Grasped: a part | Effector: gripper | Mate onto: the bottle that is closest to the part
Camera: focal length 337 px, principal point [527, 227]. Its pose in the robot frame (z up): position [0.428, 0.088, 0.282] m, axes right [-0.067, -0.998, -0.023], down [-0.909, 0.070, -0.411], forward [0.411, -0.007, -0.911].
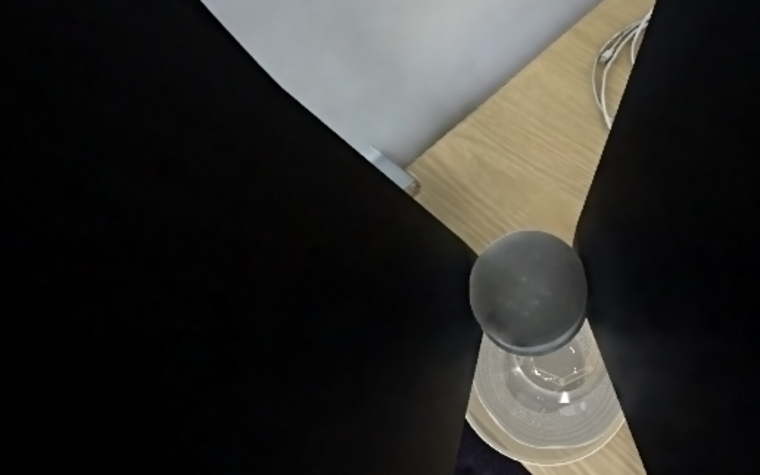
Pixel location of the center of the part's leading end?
[531, 295]

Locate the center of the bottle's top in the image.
[561, 338]

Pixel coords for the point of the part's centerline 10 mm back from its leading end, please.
[527, 285]

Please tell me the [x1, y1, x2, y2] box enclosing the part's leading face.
[474, 242, 589, 356]

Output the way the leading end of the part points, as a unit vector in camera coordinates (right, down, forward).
[0.09, 0.41, 0.91]

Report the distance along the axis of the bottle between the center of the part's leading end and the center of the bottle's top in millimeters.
Hard to tell when looking along the axis: roughly 0 to 11 mm. A look from the side would settle it.

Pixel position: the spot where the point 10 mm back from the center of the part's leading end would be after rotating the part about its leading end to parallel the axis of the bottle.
[530, 285]

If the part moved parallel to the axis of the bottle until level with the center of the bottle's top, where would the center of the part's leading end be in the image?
[531, 301]

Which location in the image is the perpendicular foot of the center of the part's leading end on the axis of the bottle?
[562, 335]

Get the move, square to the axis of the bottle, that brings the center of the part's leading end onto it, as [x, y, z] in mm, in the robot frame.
[-10.1, -6.9, 0.0]

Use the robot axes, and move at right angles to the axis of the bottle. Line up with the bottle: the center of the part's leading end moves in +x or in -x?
-x

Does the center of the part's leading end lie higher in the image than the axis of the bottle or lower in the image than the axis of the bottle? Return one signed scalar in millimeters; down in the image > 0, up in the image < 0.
-10

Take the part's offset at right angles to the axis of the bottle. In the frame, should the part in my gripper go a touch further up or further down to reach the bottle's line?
down

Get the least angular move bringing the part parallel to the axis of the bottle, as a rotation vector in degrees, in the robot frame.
[4, -1, 0]

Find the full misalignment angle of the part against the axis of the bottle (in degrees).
4 degrees
